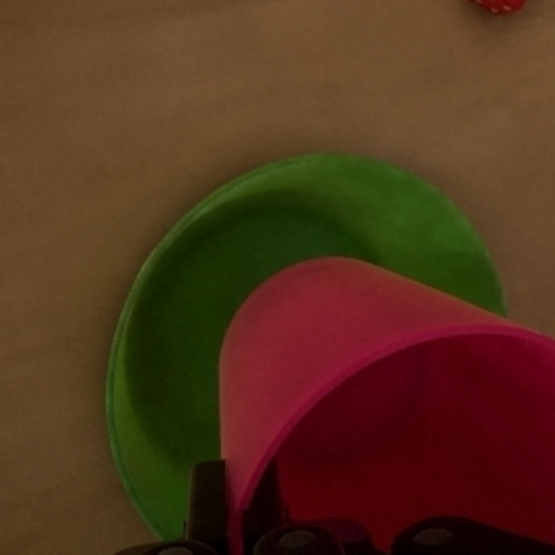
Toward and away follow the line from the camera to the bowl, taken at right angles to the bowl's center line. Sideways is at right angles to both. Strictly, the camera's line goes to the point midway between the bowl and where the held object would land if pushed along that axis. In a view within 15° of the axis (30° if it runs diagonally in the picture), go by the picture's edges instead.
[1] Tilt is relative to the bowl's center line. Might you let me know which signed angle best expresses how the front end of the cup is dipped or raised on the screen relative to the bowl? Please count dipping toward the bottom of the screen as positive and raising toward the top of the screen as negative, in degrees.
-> -10°

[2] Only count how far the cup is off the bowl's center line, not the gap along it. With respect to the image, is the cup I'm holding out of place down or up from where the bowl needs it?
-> up

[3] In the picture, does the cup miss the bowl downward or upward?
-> It misses upward in the picture.

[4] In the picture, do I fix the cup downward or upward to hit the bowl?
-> Fix it downward in the picture.

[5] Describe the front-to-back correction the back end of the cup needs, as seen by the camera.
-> Leaning away from the camera

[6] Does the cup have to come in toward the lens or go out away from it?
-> out
